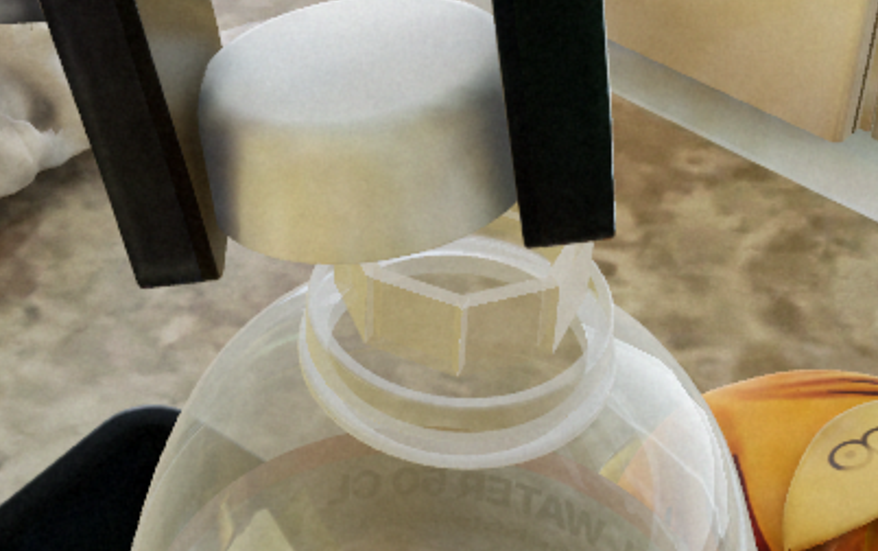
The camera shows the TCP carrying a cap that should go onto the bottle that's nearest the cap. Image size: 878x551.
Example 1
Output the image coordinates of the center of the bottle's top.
(463, 219)

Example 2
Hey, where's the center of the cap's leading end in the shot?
(371, 176)

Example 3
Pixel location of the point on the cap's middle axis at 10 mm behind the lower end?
(352, 66)

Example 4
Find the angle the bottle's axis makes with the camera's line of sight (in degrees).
50.0°

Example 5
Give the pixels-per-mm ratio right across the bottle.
12.1

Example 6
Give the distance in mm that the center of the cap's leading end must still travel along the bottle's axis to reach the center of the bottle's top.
6 mm

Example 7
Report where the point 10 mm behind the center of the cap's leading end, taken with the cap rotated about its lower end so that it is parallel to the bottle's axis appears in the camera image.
(373, 75)

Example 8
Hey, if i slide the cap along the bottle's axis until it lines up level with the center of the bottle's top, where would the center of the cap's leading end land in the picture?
(370, 231)

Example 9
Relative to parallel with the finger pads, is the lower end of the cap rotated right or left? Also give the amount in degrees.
0.0°

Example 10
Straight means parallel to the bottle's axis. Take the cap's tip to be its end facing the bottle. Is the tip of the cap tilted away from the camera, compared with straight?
No

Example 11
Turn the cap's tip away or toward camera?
away

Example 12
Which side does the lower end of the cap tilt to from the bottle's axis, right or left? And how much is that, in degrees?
Right, 9.7°

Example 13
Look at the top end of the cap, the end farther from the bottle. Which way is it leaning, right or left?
Left

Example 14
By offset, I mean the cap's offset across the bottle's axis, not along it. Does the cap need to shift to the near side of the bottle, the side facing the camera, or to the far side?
far

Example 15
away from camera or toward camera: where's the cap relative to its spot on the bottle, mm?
toward camera, 2 mm

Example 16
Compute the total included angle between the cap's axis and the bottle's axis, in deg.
13.3°
